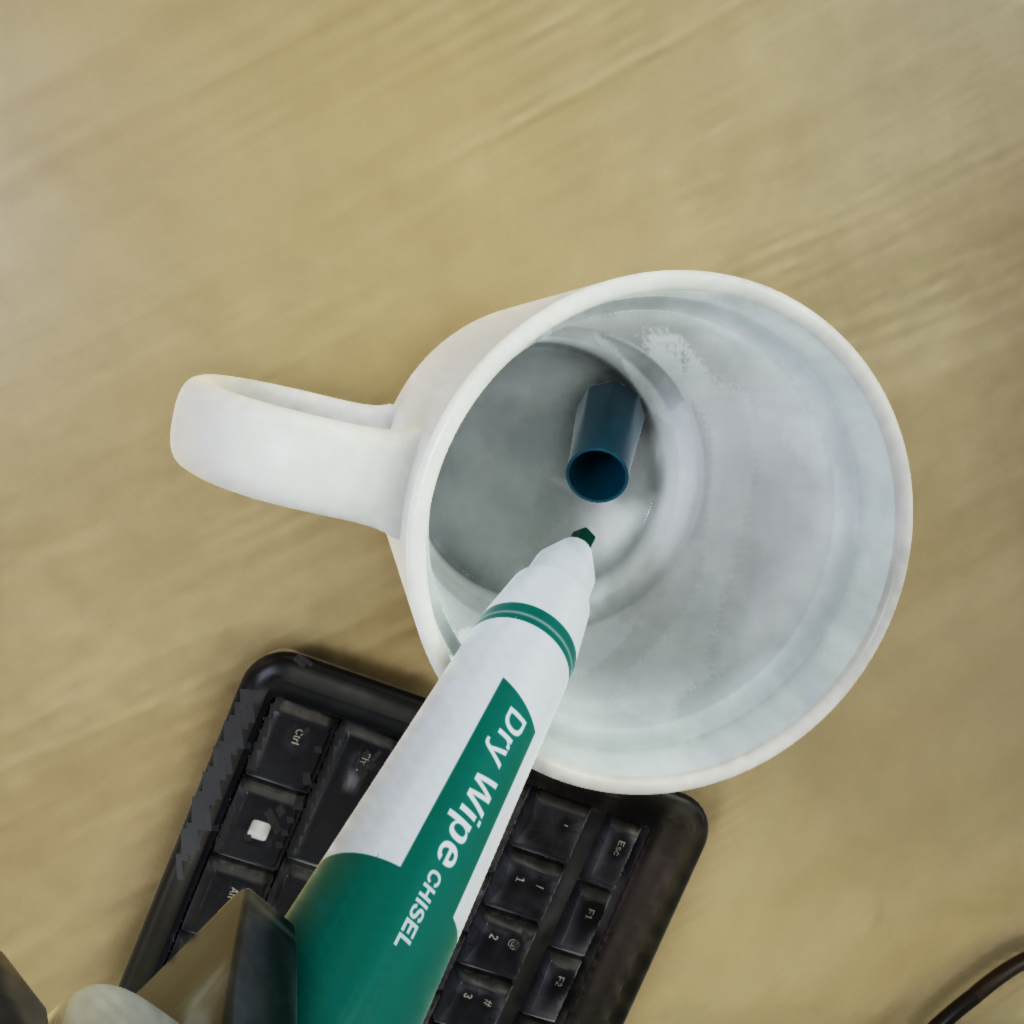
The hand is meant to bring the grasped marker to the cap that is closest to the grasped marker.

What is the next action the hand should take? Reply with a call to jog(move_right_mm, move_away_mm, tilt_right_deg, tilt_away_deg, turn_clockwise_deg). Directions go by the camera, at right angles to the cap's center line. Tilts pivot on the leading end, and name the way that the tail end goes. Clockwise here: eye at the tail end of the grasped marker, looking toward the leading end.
jog(0.3, 3.1, 9, 0, 0)
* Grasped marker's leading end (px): x=582, y=533
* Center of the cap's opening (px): x=597, y=475
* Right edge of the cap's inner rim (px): x=625, y=481
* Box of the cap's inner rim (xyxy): [568, 450, 625, 499]
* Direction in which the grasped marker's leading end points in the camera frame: [0.34, -0.48, 0.81]
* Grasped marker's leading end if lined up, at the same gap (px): x=581, y=546
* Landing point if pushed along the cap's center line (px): x=598, y=464
